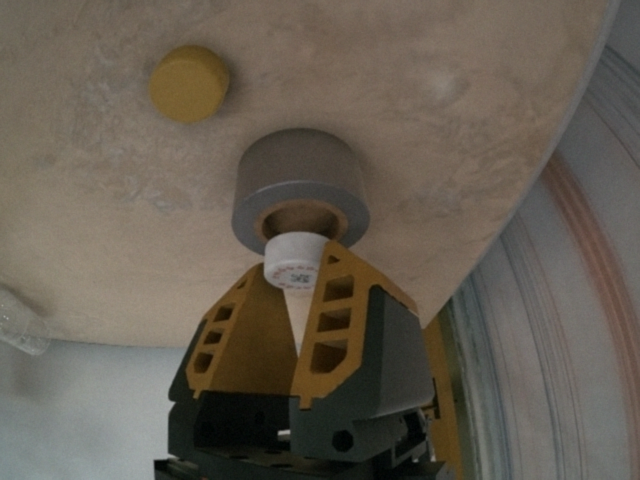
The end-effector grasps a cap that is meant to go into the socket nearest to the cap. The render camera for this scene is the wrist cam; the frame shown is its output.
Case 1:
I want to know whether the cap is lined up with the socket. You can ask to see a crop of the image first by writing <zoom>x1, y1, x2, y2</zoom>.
<zoom>220, 150, 360, 290</zoom>
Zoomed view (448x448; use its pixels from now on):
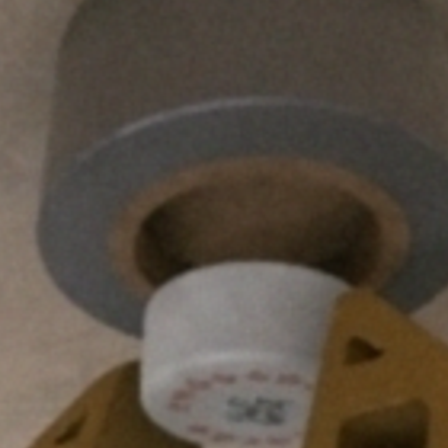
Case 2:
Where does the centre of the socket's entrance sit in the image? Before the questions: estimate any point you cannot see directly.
(259, 252)
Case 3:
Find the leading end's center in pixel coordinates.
(259, 323)
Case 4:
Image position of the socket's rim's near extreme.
(255, 174)
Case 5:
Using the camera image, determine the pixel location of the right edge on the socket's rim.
(384, 246)
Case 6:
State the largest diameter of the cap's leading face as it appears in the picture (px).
228 px
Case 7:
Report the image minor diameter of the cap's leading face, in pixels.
112 px
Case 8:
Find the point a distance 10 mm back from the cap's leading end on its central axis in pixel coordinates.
(257, 390)
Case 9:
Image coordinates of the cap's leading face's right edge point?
(373, 324)
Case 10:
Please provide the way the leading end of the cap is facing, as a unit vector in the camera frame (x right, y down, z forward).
[0.00, -0.85, 0.52]
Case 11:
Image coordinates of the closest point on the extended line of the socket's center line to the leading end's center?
(262, 309)
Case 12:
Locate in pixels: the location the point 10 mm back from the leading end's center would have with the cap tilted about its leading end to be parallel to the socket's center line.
(263, 390)
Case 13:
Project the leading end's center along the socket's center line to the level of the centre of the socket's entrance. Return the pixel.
(257, 267)
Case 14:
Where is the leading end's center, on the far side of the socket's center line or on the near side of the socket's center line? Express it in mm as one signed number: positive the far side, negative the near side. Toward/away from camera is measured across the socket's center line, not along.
+3.6
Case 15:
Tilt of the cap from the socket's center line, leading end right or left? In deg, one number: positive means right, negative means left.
+4
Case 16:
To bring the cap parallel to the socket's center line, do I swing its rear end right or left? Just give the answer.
right
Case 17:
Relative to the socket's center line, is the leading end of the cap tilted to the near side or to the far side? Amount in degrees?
0 degrees
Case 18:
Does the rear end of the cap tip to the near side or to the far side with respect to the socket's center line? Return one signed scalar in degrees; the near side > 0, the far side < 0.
0
